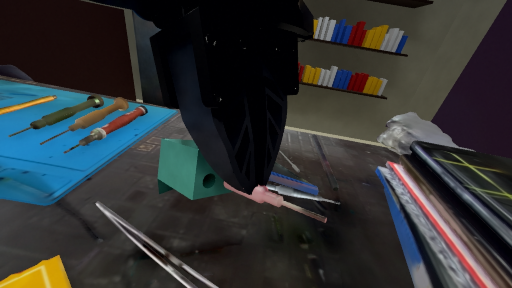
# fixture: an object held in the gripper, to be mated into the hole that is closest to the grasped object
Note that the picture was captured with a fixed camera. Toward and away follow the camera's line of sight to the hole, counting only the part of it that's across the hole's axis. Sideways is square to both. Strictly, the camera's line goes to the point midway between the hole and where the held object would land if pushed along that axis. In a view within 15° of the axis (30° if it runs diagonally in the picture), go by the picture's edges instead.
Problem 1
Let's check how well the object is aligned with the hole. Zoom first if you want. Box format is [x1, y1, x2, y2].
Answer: [180, 140, 280, 240]
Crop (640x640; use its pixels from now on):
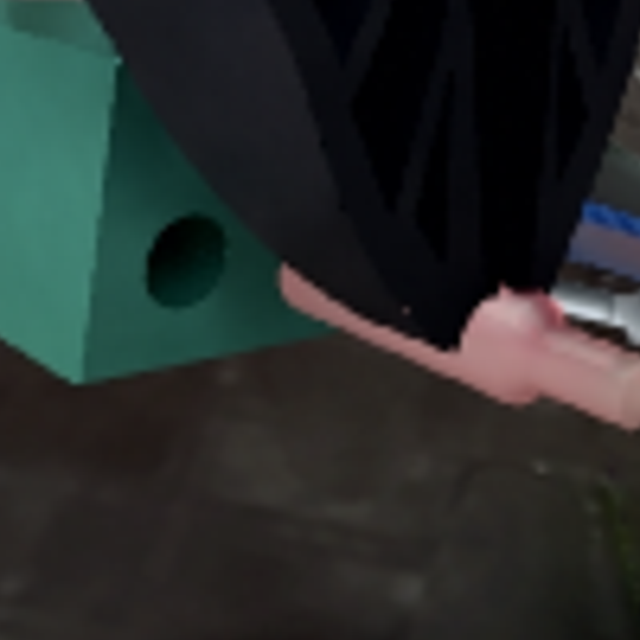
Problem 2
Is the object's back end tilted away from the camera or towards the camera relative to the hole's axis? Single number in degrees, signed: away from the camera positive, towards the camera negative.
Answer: 2
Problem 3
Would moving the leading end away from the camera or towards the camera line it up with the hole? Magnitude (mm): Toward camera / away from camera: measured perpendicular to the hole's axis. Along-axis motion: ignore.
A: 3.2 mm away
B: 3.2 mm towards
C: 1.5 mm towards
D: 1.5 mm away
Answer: C
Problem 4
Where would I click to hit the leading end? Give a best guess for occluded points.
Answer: (316, 263)
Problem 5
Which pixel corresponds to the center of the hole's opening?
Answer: (187, 261)
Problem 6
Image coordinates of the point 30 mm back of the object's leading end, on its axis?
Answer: (543, 355)
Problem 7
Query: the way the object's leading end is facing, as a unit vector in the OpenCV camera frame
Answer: [-0.76, -0.15, 0.63]
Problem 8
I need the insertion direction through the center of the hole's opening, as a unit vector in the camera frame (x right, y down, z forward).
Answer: [-0.74, -0.15, 0.65]
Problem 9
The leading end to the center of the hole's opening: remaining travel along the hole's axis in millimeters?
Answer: 17.3 mm
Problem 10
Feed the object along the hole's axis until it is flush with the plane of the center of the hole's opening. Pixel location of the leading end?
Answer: (217, 222)
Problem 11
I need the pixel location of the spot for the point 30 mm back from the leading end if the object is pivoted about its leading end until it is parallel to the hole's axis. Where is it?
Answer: (538, 354)
